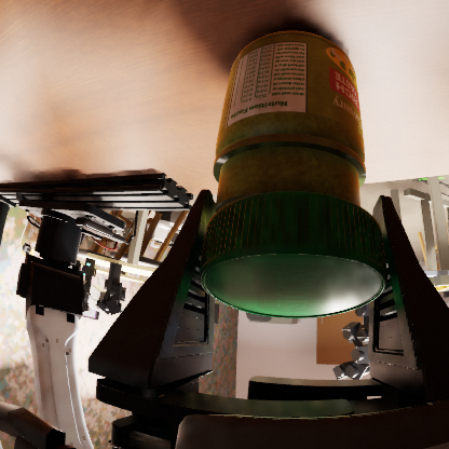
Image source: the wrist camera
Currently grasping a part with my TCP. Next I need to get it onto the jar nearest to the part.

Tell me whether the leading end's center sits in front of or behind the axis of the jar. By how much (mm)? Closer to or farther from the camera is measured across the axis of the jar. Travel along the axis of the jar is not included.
In front, 4.7 mm

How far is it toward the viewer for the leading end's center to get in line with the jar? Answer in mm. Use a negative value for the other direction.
-4.7

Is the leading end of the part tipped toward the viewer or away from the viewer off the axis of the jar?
Away

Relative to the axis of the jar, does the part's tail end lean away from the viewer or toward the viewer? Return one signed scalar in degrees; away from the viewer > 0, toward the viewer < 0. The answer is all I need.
-17.7
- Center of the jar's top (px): (288, 219)
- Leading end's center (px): (293, 245)
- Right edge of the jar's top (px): (360, 220)
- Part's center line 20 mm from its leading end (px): (293, 293)
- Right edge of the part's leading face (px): (379, 245)
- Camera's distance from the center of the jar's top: 12.8 cm
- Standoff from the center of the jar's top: 12.0 mm
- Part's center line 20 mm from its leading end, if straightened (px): (292, 297)
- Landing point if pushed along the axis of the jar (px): (294, 216)
